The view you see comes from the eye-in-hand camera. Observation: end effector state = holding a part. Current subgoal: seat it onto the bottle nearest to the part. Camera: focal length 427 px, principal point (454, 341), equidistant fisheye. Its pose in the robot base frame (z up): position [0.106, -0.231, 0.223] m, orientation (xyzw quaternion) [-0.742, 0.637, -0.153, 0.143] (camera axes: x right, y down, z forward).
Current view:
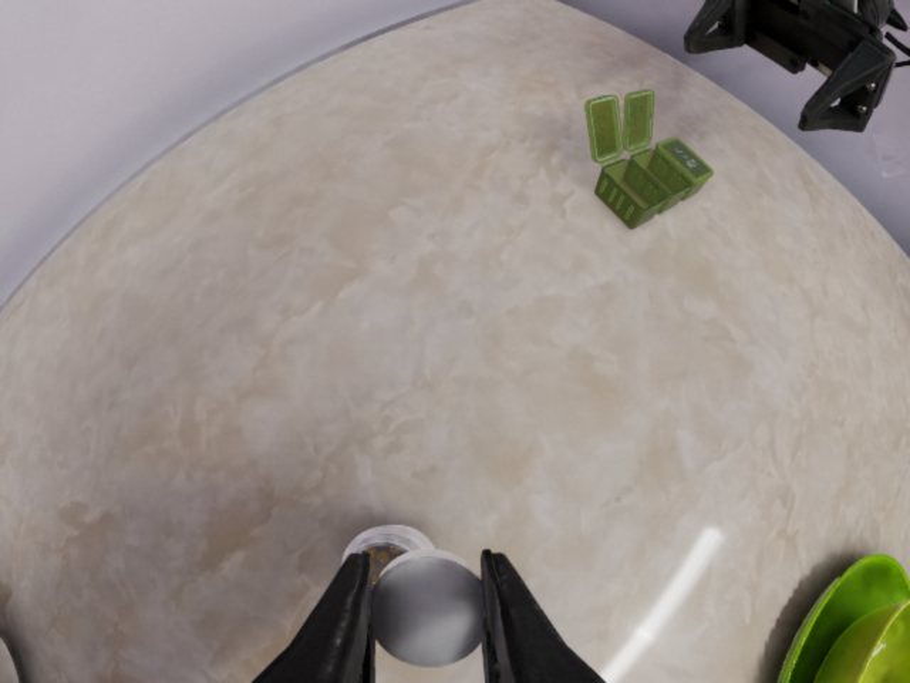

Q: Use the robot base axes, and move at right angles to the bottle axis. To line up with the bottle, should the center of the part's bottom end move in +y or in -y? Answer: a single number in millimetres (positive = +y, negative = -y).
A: 14.5
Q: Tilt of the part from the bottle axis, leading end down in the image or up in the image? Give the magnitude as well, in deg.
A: up, 4°
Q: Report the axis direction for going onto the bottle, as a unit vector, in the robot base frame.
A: [0.00, 0.00, -1.00]
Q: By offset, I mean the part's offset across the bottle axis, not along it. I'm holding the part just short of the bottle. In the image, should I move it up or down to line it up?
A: up
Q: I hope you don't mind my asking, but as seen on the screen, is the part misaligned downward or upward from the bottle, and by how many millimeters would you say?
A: Downward, 2.4 mm
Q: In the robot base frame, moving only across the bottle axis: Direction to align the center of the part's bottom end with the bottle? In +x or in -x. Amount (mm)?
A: +x, 0.3 mm
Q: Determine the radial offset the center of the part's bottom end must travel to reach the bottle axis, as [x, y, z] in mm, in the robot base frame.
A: [0.3, 14.5, 0.0]
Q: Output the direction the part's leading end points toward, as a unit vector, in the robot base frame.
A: [0.07, 0.02, -1.00]
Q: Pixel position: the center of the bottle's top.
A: (382, 580)
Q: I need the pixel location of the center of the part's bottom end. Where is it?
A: (429, 601)
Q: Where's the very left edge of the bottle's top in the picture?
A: (343, 577)
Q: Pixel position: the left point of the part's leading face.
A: (373, 599)
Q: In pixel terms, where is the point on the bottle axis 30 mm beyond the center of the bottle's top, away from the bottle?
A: (367, 596)
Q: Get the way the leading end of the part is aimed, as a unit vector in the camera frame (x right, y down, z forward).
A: [-0.06, 0.34, 0.94]
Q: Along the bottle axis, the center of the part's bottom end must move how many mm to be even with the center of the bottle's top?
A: Can't tell exactly when looking along the axis: roughly 18 to 33 mm. A side view would help.
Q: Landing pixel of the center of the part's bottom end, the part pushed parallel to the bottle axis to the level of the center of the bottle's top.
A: (430, 589)
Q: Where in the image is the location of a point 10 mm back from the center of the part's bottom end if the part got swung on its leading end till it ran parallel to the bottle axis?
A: (428, 608)
